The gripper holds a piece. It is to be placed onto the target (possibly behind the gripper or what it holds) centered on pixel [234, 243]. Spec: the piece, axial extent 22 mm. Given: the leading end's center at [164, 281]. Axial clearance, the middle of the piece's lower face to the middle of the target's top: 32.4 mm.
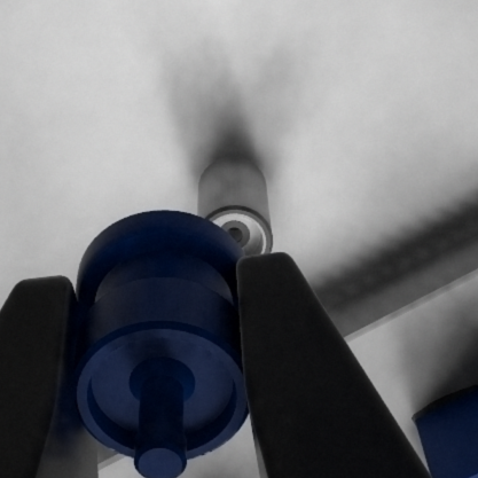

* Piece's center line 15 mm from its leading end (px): [161, 396]
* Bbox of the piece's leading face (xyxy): [77, 206, 251, 351]
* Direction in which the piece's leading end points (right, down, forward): [0.03, -0.54, 0.84]
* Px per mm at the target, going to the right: 9.2
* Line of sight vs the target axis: 23°
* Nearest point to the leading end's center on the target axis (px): [240, 388]
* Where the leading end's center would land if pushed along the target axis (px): [175, 155]
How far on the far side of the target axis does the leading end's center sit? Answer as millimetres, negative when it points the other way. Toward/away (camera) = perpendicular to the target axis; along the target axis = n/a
-10.0
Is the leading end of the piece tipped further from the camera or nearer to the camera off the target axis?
Nearer
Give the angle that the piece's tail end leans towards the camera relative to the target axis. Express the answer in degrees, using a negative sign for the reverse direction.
-10
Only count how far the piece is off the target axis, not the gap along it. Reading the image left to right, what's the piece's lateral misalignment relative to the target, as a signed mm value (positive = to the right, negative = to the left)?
-6.5 mm
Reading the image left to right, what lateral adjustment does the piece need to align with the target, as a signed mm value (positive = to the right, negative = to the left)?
+6.5 mm
